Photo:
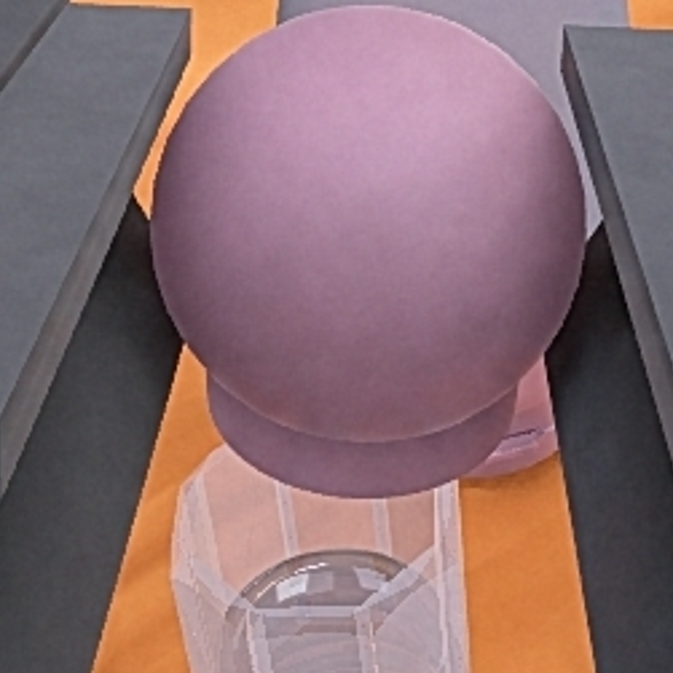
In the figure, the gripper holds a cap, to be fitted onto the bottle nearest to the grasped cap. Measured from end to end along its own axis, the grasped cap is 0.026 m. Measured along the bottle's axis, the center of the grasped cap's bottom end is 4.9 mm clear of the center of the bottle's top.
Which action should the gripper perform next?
Swing the cap's back end 7° left and 3° closer to the camera, pivoting on its leading end. Shift the cap 3.8 mm left and 4.6 mm closer to the camera. Then push it straight on.
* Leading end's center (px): (362, 391)
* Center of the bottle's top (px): (314, 508)
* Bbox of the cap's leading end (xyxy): [206, 294, 515, 501]
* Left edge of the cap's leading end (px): (206, 398)
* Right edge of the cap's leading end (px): (514, 384)
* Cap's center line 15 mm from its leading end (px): (370, 194)
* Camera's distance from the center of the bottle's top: 11.7 cm
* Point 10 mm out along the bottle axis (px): (298, 394)
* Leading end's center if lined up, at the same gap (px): (306, 454)
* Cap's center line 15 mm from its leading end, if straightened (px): (341, 206)
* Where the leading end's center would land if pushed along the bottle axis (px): (367, 445)
